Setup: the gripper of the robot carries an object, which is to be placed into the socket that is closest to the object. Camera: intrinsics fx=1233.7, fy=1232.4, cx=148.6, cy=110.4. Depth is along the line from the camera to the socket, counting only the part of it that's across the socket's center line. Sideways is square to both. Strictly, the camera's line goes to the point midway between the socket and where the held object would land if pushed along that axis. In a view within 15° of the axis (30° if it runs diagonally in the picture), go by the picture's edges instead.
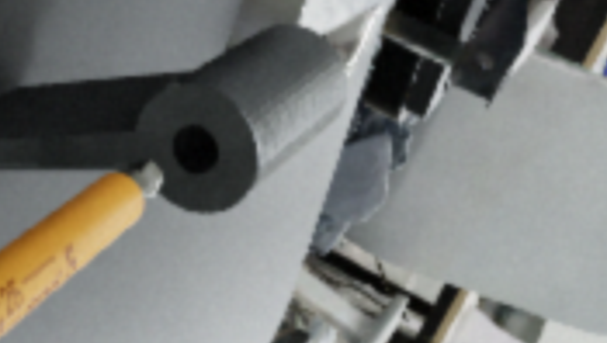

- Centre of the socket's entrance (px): (195, 149)
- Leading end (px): (148, 174)
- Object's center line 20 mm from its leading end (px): (94, 217)
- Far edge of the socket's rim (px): (177, 162)
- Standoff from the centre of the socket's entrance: 28.3 mm
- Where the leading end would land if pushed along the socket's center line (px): (226, 120)
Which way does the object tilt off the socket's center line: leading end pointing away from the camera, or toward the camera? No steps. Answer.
Away
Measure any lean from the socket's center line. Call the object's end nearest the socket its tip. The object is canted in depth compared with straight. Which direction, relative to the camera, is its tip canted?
Away from the camera
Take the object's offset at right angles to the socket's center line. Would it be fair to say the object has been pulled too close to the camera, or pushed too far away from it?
pulled
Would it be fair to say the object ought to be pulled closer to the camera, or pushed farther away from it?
pushed
